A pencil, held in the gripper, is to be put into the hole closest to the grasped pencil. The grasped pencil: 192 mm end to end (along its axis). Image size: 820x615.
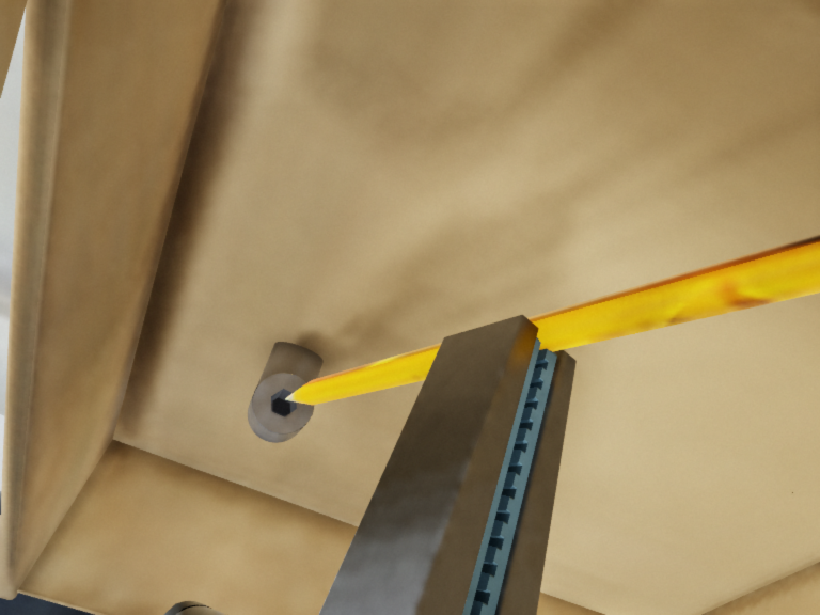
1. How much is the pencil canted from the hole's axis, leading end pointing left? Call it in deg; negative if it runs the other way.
19
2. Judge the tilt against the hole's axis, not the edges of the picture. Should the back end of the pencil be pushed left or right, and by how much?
Left, 19°
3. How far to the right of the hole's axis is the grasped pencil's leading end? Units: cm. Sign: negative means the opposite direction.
-0.01
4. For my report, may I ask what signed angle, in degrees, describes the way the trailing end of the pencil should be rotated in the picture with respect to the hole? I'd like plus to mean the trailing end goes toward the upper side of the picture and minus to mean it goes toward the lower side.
+4°
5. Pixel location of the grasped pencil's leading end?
[285, 399]
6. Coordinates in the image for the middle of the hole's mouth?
[283, 402]
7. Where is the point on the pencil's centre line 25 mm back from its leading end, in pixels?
[321, 390]
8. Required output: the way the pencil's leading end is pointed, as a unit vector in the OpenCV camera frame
[-0.60, 0.23, 0.76]
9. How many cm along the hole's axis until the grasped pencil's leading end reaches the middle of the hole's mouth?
Can't tell exactly when looking along the axis: roughly 0.00 to 1.20 cm. A look from the side would help.
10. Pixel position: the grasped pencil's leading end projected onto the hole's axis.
[286, 399]
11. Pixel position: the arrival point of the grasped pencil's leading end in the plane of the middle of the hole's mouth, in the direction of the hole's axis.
[283, 402]
